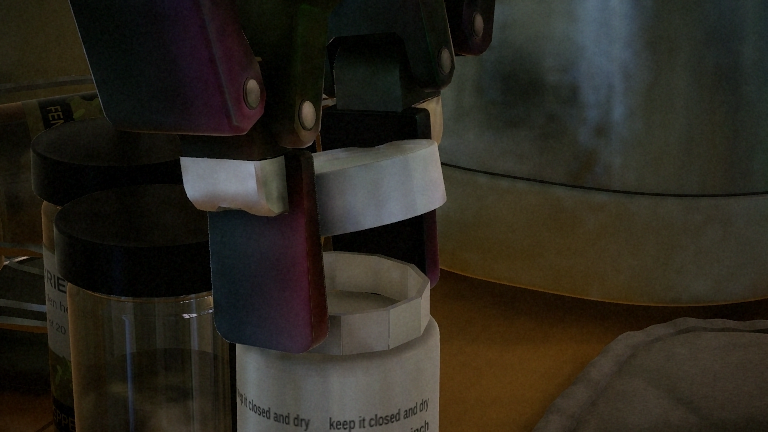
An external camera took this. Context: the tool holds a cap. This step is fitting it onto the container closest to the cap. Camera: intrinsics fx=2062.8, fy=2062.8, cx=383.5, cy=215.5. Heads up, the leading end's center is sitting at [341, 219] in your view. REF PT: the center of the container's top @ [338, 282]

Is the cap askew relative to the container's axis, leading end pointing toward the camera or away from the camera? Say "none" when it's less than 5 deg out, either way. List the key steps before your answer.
Leading end at [341, 219]
10 mm back along its center line: [331, 169]
If it were straight, that would be at [340, 170]
The difference has a component of 3.0 px away from the camera
At about 1.56 px/mm, that's 3.0 / 1.56 = 1.9 mm
Its back end leans asin(1.9 / 10) = 11° that way, so its leading end points toward the camera
=> toward
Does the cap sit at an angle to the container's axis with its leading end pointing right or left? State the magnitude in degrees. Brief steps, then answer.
Leading end at [341, 219]
10 mm back along its center line: [331, 169]
If it were straight, that would be at [340, 170]
The difference has a component of 9.2 px left
At about 5.19 px/mm, that's 9.2 / 5.19 = 1.8 mm
Its back end leans asin(1.8 / 10) = 10° that way, so its leading end points right
=> right, 10 deg
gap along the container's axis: 13.1 mm
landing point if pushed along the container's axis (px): [341, 283]
